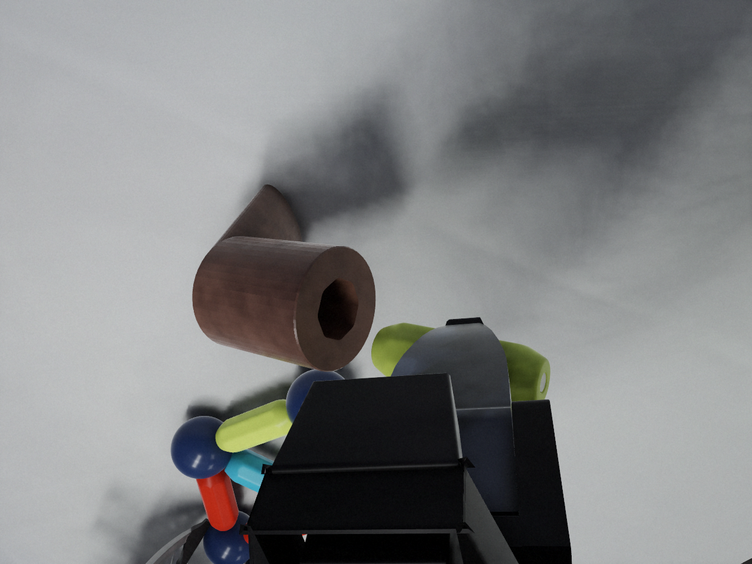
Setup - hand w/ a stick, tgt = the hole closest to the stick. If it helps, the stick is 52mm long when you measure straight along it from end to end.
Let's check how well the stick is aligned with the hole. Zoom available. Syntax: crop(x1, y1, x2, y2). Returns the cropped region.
crop(170, 130, 550, 510)
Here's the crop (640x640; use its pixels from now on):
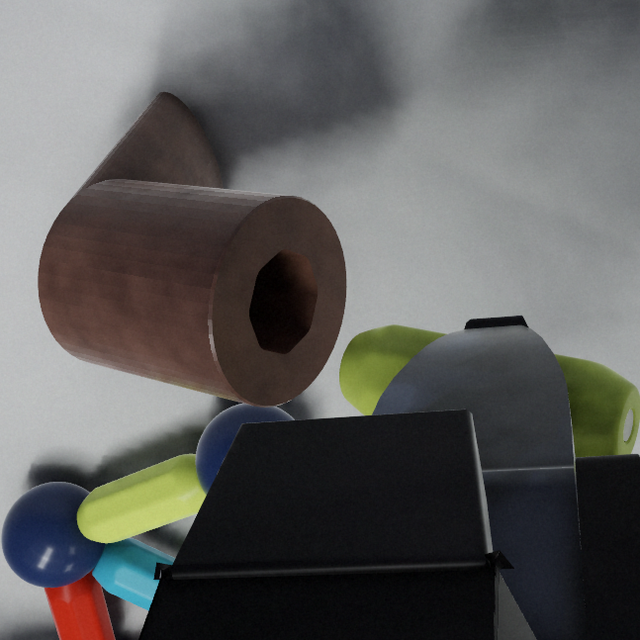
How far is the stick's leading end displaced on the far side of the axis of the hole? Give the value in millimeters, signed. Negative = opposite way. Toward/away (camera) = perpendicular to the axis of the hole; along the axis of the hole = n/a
2
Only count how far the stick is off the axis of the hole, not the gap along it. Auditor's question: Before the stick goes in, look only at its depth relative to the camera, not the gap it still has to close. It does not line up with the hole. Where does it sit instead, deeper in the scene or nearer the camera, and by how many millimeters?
Deeper in the scene, 2 mm
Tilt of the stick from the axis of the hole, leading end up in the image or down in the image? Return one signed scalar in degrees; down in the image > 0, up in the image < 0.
0
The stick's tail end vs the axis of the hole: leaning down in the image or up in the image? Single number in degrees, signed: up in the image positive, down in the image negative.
0
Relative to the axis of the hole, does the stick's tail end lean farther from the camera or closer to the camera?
Farther
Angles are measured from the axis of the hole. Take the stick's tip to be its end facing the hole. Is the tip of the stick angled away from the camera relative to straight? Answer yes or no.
no
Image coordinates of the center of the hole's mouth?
(285, 302)
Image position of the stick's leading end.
(356, 366)
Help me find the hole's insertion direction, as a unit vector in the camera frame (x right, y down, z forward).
[-0.81, -0.11, 0.58]
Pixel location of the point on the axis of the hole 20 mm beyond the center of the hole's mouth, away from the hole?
(367, 316)
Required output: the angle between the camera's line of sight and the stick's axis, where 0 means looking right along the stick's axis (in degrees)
60 deg
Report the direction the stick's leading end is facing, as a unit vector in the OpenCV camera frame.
[-0.84, -0.12, 0.53]
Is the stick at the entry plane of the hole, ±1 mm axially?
No
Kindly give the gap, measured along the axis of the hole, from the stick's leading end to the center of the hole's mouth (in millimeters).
19 mm
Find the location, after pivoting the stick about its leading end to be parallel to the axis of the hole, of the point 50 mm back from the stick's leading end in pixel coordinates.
(610, 421)
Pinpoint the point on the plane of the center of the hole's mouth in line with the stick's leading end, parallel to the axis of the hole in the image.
(281, 350)
